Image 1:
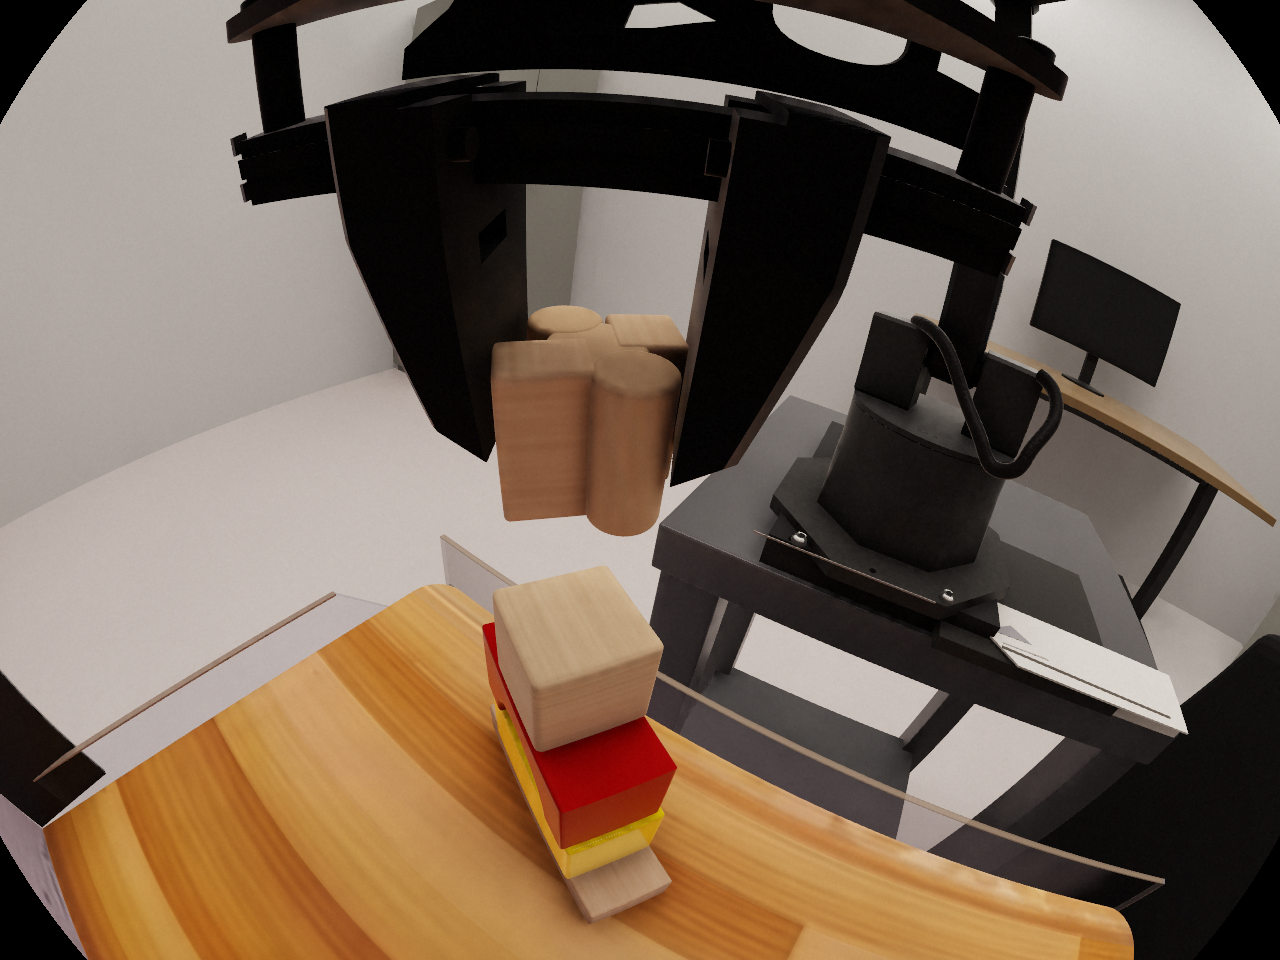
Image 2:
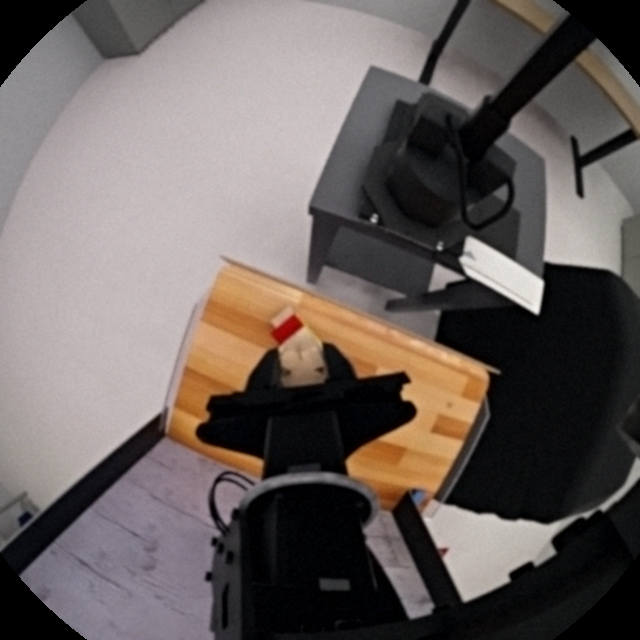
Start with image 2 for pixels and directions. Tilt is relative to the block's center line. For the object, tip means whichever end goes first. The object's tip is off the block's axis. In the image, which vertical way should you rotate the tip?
Down
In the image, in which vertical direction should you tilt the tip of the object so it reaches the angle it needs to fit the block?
Down
